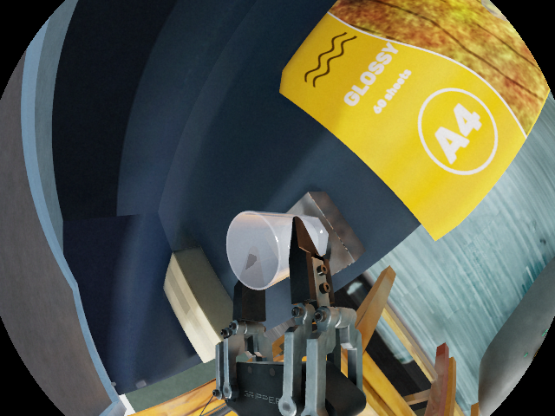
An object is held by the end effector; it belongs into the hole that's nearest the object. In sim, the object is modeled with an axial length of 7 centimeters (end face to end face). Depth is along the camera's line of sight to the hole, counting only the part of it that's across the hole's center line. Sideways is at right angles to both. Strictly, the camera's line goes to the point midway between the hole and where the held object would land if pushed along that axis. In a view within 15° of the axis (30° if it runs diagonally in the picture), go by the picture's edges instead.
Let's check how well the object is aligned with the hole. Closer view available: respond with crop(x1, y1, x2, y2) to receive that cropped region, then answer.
crop(220, 170, 360, 310)
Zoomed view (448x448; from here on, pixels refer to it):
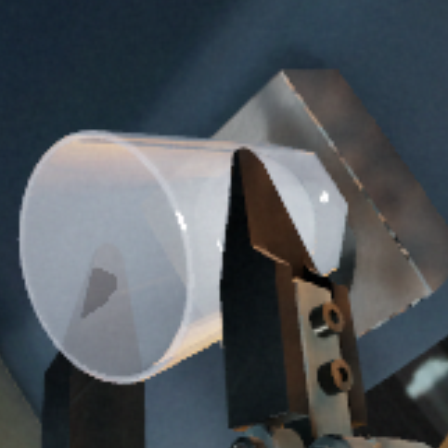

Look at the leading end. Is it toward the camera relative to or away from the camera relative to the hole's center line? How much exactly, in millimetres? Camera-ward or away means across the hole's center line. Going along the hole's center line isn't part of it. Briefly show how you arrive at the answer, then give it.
Leading end at (283, 218), hole at (284, 251)
Gap along the axis ≈ 3.5 mm
Pushed straight in, it lands at (290, 215)
Its miss has a component of 19.1 px toward the camera
Scale that way ≈ 2.95 px/mm
Offset = 19.1 / 2.95 = 6.5 mm
Final answer: toward, 6.5 mm

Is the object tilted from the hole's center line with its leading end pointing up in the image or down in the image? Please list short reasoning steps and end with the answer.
Leading end at (283, 218)
50 mm back along its center line: (161, 246)
If it were straight, that would be at (164, 260)
The difference has a component of 14.4 px up in the image
At about 4.55 px/mm, that's 14.4 / 4.55 = 3.2 mm
Its back end leans asin(3.2 / 50) = 4° that way, so its leading end points down in the image
Final answer: down

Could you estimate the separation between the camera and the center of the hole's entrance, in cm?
19.0 cm

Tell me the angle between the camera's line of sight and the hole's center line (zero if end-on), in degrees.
34°

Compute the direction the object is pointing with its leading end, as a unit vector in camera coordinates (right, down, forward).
[0.65, -0.01, 0.76]

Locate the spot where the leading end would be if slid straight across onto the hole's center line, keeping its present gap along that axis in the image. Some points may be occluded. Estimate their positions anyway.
(277, 254)

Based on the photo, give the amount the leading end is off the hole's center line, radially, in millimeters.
11.0 mm
